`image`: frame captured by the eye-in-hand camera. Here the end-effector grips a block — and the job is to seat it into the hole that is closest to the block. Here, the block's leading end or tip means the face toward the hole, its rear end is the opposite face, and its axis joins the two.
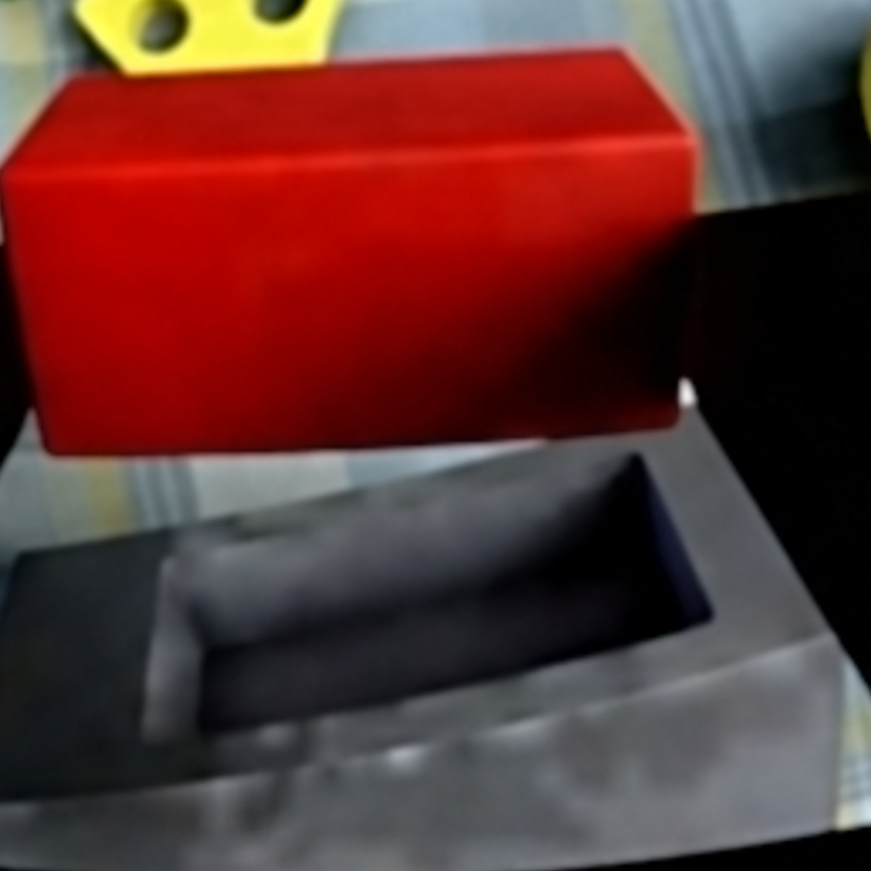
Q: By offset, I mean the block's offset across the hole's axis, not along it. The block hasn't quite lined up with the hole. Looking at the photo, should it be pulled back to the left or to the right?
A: It should be pulled back to the left.
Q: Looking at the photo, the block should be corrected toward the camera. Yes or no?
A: No
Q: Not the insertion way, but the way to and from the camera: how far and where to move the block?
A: 4.2 mm farther from the camera
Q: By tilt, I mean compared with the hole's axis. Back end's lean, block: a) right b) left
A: a
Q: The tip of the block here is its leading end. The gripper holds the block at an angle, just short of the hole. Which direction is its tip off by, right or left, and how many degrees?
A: Left, 10.3 degrees
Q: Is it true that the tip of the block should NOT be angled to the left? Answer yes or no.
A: yes
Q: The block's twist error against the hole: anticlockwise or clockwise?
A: The twist error is clockwise.
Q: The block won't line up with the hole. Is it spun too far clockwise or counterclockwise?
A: It's spun 3.1° too far clockwise.
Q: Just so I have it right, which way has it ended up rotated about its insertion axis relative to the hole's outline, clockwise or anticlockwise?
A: Clockwise
